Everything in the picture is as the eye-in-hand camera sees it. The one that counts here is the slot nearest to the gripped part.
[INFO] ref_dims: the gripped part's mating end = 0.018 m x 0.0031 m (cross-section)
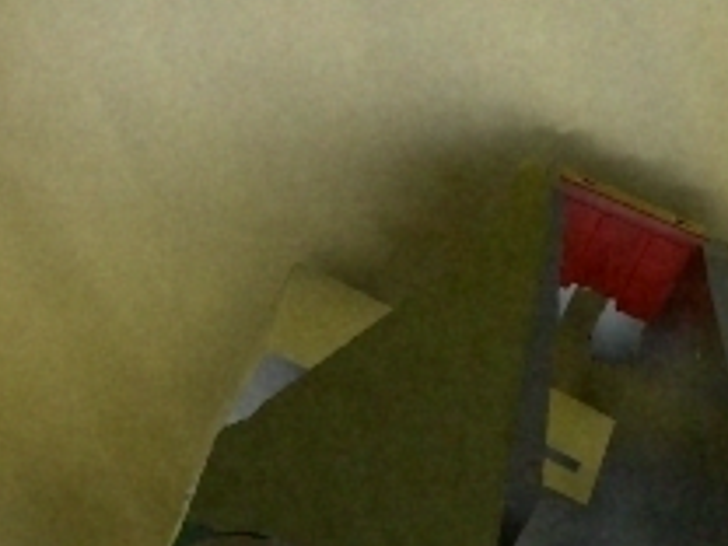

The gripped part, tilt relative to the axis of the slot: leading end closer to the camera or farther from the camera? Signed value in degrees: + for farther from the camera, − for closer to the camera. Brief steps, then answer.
If it were straight, the gripped part would be seen about 73° from end-on
It's seen about 72° from end-on
Its rear end leans 73 - 72 = 1° closer to the camera, so its leading end points farther from the camera
=> 1
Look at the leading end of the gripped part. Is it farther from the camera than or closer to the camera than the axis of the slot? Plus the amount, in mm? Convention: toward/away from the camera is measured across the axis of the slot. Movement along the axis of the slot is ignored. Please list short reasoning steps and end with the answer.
Leading end at (566, 347), slot at (514, 435)
Gap along the axis ≈ 12.2 mm
Pushed straight in, it lands at (516, 430)
Its miss has a component of 5.1 px farther from the camera
Scale that way ≈ 3.0 px/mm
Offset = 5.1 / 3.0 = 1.7 mm
=> 1.7 mm farther
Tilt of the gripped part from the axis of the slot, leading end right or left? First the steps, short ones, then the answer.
Leading end at (566, 347)
10 mm back along its center line: (601, 273)
If it were straight, that would be at (608, 277)
The difference has a component of 7.6 px left
At about 8.56 px/mm, that's 7.6 / 8.56 = 0.9 mm
Its rear end leans asin(0.9 / 10) = 5° that way, so its leading end points right
=> right
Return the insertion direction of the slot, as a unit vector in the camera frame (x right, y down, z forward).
[-0.49, 0.85, 0.21]
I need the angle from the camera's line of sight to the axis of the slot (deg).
69
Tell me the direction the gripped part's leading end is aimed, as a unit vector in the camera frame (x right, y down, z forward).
[-0.41, 0.89, 0.22]
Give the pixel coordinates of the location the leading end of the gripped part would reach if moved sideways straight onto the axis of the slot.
(565, 351)
